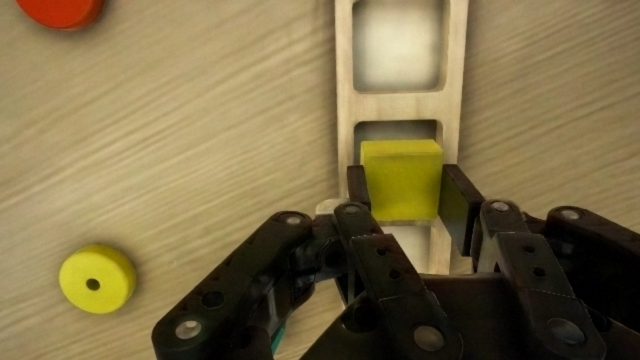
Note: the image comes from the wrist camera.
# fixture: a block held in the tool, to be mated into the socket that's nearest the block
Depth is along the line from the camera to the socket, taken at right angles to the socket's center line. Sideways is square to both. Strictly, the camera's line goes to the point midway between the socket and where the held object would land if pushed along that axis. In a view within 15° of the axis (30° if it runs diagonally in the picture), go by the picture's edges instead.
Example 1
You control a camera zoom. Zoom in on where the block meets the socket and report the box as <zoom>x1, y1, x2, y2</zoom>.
<zoom>330, 70, 490, 230</zoom>
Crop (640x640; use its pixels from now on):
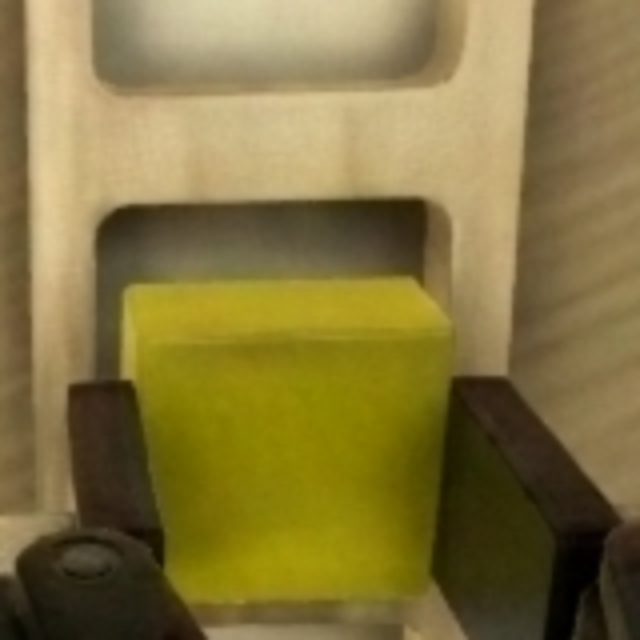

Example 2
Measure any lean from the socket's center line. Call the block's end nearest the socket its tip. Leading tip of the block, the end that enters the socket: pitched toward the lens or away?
Toward the lens

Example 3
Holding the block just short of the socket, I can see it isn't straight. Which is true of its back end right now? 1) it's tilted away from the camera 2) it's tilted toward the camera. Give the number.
1

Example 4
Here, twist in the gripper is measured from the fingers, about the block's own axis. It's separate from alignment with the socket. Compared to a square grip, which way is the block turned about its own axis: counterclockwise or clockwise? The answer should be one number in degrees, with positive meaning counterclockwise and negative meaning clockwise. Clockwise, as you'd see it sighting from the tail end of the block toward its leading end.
-0.1

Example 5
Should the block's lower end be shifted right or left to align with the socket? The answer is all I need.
Right

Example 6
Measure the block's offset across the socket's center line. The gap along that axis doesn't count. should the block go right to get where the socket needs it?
yes

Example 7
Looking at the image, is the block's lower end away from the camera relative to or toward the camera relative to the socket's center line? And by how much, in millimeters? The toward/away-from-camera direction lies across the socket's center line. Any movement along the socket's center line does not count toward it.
2 mm away

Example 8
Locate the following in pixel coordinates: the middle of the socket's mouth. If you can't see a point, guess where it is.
[269, 373]

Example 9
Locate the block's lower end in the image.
[261, 410]

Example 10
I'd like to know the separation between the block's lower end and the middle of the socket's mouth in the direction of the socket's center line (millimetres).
4

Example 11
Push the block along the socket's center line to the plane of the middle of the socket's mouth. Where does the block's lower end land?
[256, 400]

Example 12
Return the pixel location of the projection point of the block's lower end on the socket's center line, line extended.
[274, 382]

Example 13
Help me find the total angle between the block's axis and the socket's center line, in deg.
6.7
